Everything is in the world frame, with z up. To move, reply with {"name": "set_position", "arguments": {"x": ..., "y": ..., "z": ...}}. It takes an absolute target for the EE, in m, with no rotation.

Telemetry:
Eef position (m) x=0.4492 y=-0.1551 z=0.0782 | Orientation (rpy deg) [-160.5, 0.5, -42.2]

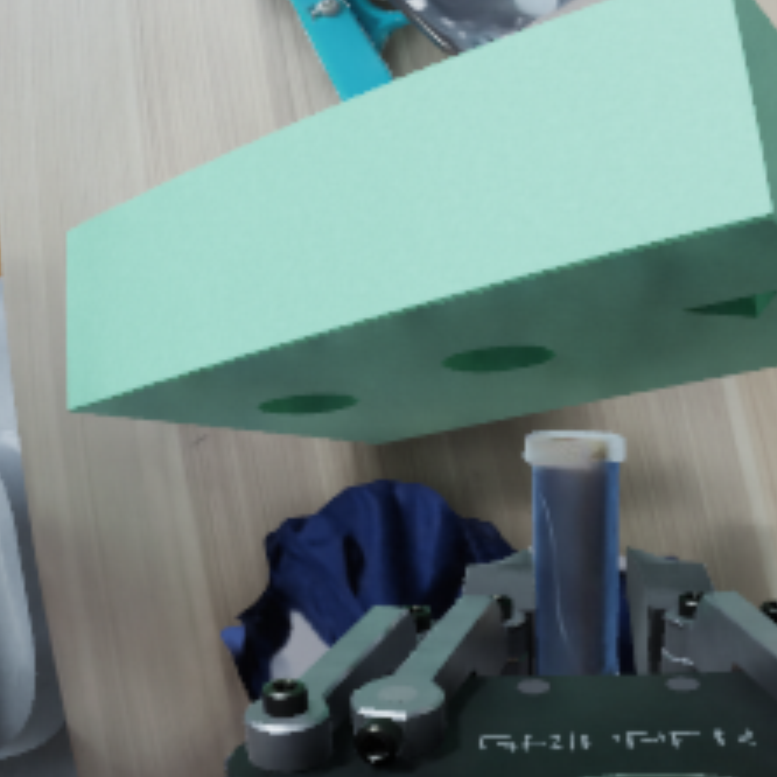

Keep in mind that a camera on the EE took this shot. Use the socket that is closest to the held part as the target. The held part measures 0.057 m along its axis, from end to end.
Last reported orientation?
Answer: [-160.5, 0.5, -42.2]
